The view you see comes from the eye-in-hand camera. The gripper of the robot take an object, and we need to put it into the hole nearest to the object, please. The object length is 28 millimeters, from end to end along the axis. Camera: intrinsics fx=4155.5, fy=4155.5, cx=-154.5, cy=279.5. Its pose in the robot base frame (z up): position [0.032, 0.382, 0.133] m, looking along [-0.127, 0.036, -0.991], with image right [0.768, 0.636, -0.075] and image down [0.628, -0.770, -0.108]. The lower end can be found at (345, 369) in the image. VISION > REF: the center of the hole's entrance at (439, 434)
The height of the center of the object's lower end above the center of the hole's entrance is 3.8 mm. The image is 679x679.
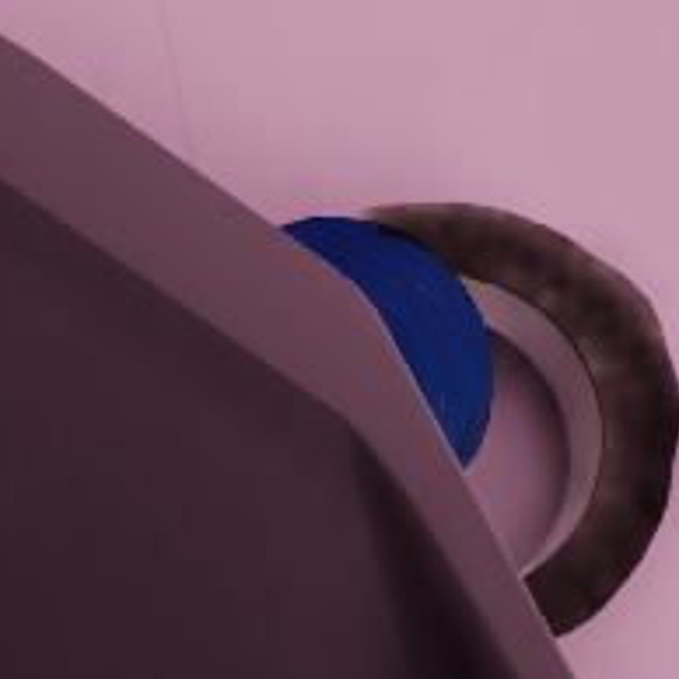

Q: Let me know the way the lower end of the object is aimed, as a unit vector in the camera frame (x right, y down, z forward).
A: [0.46, -0.12, 0.88]
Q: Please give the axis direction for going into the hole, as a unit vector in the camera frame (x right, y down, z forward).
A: [0.07, 0.11, 0.99]
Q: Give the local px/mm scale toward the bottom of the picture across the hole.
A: 36.9
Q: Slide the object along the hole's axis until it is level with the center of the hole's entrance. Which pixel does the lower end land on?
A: (339, 381)
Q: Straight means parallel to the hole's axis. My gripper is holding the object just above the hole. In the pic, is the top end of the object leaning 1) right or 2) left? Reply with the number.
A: 2
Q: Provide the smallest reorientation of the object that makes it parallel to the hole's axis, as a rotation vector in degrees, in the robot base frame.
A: [-25, 10, 0]
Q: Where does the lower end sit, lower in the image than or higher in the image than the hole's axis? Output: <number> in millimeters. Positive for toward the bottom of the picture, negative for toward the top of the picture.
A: -1
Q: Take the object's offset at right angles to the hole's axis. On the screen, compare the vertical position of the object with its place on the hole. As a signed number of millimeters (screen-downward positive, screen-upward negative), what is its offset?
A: -1 mm
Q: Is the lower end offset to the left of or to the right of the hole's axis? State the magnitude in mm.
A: 3 mm left
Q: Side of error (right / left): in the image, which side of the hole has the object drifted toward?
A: Left
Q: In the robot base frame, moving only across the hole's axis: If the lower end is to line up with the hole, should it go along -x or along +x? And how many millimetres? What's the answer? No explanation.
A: 3 mm +x
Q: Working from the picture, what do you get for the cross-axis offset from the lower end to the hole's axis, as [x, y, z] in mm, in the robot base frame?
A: [3.0, 0.6, 0.0]
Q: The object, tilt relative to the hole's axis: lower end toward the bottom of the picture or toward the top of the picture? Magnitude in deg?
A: Unclear from this view: probably between 27 degrees up and 2 degrees down. A closer look or another angle would help.
